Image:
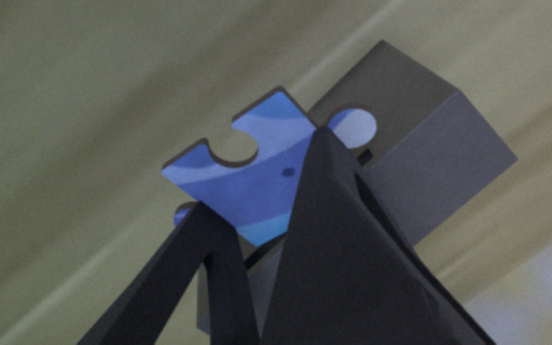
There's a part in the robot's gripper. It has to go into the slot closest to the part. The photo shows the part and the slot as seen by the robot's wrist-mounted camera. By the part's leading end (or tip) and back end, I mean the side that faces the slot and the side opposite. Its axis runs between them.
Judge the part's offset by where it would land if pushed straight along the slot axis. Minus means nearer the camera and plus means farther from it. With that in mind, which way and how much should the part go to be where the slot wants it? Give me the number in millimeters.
+15 mm
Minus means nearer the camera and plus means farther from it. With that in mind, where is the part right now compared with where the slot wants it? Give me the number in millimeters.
-15 mm
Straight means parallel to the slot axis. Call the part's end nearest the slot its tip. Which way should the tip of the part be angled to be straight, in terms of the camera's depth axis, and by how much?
Toward the camera, 9°
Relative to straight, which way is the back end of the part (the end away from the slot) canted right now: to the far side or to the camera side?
Camera side
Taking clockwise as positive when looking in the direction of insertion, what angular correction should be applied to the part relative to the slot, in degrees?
-15°
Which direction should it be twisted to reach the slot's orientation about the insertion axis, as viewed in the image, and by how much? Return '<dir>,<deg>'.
counterclockwise,15
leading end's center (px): [309, 215]
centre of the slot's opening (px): [291, 224]
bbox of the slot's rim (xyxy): [219, 147, 374, 295]
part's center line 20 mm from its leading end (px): [266, 175]
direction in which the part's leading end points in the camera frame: [0.62, 0.57, 0.54]
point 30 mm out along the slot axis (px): [221, 168]
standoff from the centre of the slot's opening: 5 mm
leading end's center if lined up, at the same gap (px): [280, 215]
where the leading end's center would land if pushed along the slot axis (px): [321, 225]
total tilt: 10°
